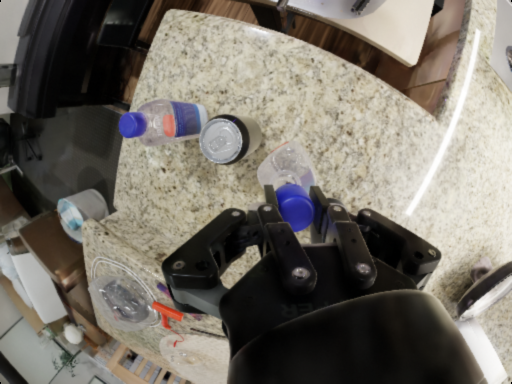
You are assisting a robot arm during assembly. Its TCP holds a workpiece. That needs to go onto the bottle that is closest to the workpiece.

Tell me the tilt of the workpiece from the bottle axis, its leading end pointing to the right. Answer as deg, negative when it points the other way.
-13
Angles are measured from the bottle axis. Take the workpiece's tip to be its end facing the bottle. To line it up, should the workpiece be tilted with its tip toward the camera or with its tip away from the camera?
Tilt it 4° with its tip away from the camera.
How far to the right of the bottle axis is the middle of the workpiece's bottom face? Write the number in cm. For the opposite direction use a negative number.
0.6
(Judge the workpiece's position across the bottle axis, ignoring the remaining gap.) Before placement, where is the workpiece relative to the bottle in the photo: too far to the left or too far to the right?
It's too far to the right.
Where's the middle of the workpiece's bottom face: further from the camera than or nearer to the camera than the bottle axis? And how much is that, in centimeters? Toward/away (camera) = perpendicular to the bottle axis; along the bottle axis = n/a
Nearer, 0.3 cm
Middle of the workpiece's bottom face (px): (289, 201)
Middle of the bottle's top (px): (283, 191)
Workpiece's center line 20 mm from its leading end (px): (294, 213)
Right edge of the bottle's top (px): (297, 193)
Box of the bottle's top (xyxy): [270, 178, 297, 204]
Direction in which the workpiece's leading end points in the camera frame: [-0.03, -0.39, 0.92]
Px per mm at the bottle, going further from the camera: 1.0
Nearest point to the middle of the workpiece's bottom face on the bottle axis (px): (281, 204)
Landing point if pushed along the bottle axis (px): (291, 189)
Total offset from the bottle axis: 0.7 cm
